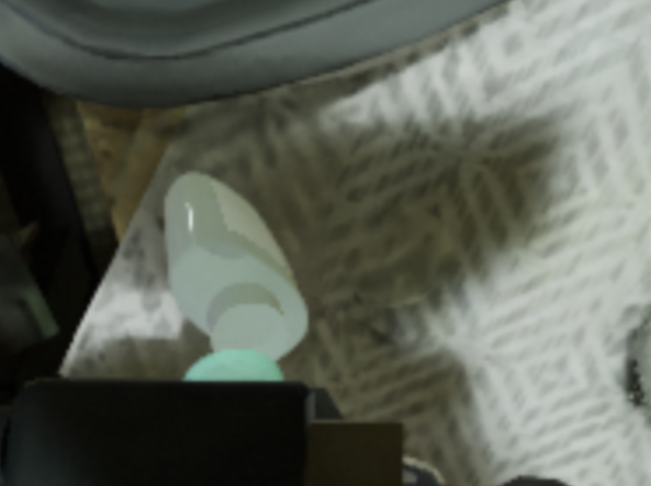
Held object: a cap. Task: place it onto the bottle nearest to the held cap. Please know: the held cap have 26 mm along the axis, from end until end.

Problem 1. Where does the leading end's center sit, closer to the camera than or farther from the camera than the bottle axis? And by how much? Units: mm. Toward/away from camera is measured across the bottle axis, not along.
6 mm farther
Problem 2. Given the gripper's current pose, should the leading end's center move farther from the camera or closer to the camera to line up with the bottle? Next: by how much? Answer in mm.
6 mm closer
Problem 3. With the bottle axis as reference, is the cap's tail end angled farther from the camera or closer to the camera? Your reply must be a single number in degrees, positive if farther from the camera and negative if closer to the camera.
16
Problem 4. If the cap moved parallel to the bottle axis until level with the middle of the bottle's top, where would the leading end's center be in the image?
(227, 365)
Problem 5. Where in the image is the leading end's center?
(232, 386)
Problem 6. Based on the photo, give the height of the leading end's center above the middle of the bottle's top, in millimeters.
11
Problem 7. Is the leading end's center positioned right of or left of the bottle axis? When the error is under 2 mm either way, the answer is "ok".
Left
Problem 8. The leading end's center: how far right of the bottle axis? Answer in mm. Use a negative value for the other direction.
-6
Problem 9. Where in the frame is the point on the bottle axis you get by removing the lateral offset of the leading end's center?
(255, 358)
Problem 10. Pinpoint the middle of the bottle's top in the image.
(249, 338)
